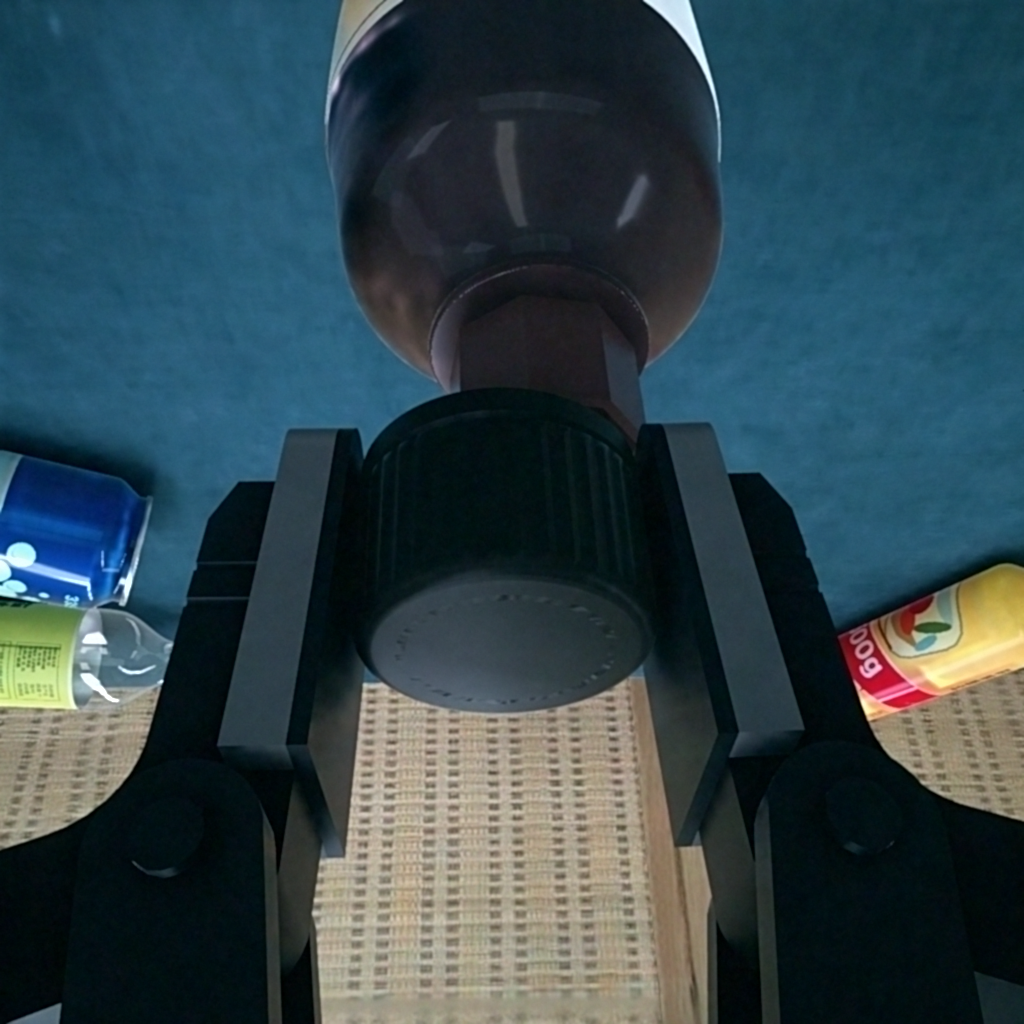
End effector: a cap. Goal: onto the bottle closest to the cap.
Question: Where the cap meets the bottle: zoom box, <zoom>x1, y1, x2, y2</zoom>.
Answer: <zoom>140, 200, 770, 830</zoom>
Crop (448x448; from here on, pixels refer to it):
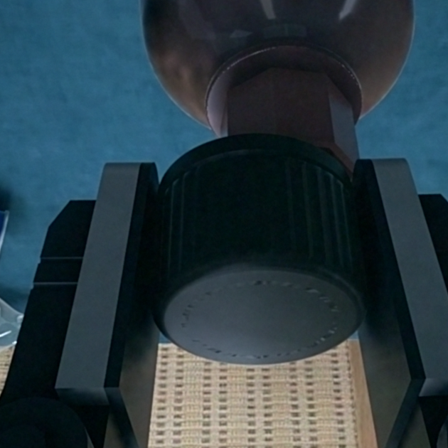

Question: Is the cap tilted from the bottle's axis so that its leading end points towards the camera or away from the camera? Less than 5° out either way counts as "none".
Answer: none

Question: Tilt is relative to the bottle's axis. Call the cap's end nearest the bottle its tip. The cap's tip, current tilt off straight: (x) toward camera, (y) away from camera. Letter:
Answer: y

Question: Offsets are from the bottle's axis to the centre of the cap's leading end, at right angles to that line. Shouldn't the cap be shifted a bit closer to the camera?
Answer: No

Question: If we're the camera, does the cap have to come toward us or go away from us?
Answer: away from us

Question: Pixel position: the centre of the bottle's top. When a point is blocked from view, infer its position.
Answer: x=290, y=184

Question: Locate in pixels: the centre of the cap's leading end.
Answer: x=256, y=205

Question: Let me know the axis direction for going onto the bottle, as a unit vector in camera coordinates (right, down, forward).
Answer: [-0.03, -0.83, 0.56]

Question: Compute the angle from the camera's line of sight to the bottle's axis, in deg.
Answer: 53

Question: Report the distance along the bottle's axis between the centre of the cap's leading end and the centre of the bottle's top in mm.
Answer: 12.0 mm

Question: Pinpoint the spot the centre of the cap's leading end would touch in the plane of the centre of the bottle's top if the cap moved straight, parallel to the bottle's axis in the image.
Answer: x=254, y=144
